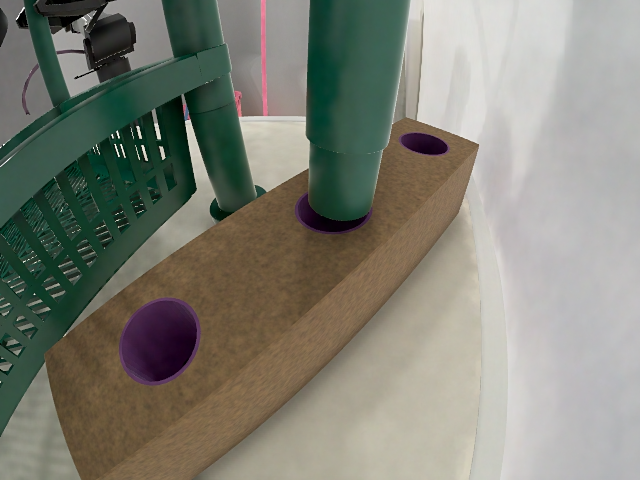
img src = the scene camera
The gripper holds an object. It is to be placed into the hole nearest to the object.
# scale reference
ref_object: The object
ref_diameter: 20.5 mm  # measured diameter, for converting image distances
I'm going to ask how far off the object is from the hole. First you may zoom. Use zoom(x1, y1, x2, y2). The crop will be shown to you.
zoom(110, 0, 480, 370)
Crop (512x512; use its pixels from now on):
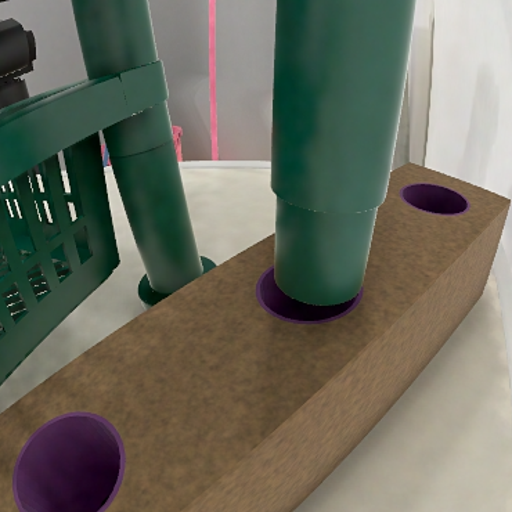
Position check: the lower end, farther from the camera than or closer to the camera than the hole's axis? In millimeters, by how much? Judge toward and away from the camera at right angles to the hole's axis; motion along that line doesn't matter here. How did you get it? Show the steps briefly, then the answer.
Lower end at (318, 277), hole at (309, 286)
Gap along the axis ≈ 3.3 mm
Pushed straight in, it lands at (318, 289)
Its miss has a component of 3.0 px closer to the camera
Scale that way ≈ 2.97 px/mm
Offset = 3.0 / 2.97 = 1.0 mm
So: 1.0 mm closer
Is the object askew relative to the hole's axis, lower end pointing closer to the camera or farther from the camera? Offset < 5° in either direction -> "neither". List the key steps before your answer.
If it were straight, the object would be seen about 52° from end-on
It's seen about 54° from end-on
Its top leans 54 - 52 = 2° farther from the camera, so its lower end points closer to the camera
So: neither
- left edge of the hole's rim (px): (259, 287)
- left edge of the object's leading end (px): (274, 274)
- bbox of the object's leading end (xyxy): [274, 252, 362, 306]
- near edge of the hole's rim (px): (309, 321)
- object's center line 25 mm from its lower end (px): (331, 162)
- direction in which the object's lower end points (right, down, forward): [-0.05, 0.71, 0.70]
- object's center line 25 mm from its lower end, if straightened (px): (317, 162)
